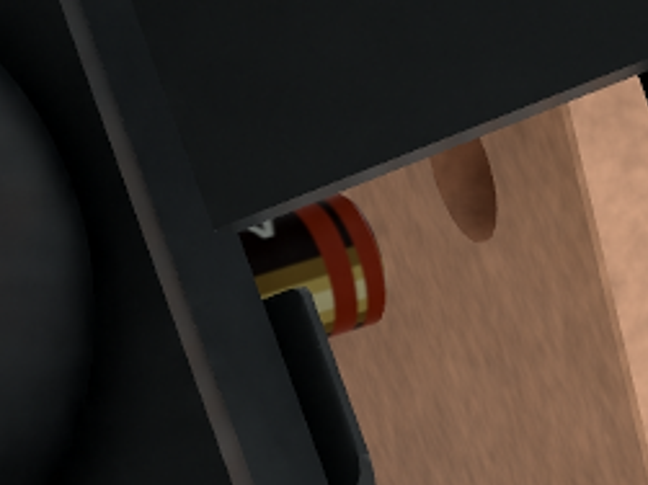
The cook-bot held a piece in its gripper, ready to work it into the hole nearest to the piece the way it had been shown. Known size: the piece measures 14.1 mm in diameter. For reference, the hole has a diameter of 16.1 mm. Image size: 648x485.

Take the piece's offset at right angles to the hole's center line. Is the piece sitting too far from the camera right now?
No
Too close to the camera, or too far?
Too close.
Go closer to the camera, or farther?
Farther.
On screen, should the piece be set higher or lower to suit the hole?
higher
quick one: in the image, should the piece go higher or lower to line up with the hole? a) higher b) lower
a
